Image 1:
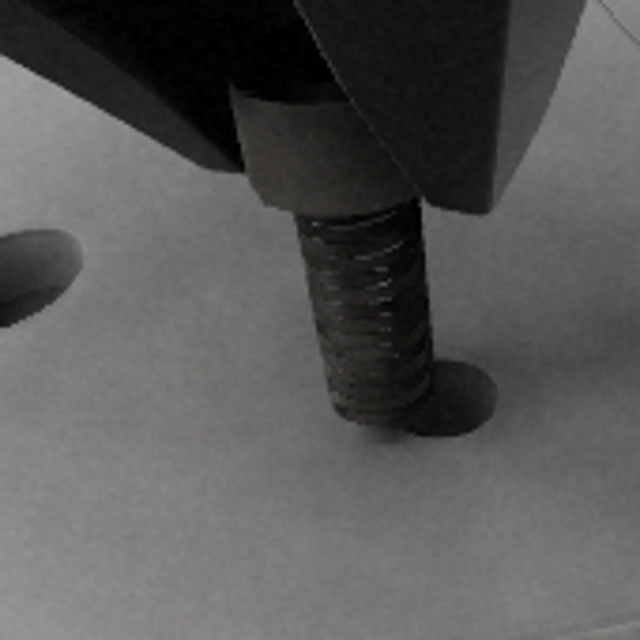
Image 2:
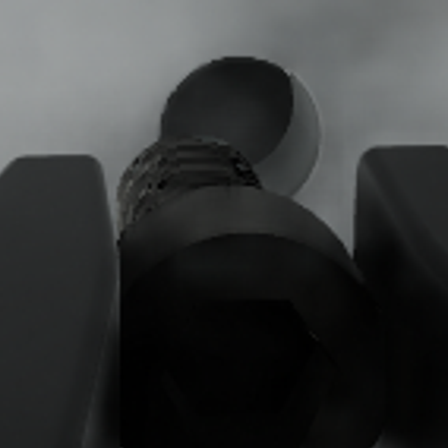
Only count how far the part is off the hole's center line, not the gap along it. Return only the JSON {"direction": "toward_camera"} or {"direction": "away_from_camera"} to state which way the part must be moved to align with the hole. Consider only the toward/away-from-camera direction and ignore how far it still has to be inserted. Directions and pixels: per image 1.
{"direction": "away_from_camera"}
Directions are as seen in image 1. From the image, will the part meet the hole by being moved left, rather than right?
No
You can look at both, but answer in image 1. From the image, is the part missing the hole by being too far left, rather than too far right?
Yes
